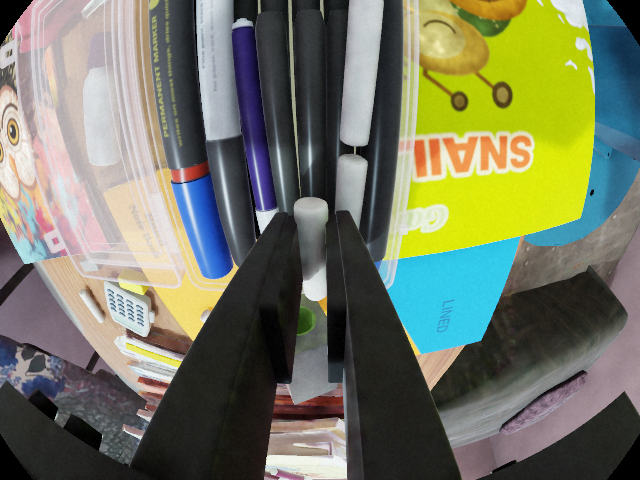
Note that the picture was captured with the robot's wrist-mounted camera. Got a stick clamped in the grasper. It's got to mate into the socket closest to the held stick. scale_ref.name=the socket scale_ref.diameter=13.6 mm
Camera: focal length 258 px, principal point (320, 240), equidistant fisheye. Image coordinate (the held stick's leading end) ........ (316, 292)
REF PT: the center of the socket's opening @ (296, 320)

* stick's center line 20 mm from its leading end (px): (313, 250)
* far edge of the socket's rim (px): (296, 307)
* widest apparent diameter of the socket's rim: 35 px
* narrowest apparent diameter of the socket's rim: 26 px
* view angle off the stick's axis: 39 degrees
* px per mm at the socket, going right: 2.5
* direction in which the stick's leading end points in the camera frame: [0.03, 0.78, 0.63]
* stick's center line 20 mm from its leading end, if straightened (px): (314, 246)
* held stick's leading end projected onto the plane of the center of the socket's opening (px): (317, 319)
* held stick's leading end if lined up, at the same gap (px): (293, 293)
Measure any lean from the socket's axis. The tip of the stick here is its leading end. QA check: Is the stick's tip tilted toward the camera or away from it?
The tip is tilted 5° away from the camera.
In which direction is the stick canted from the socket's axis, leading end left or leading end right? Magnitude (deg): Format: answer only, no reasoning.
right, 1 degree
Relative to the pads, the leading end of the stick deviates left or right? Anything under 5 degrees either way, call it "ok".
ok
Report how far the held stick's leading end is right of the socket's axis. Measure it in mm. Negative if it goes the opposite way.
8
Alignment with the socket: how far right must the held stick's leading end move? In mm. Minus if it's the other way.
-8
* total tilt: 6 degrees
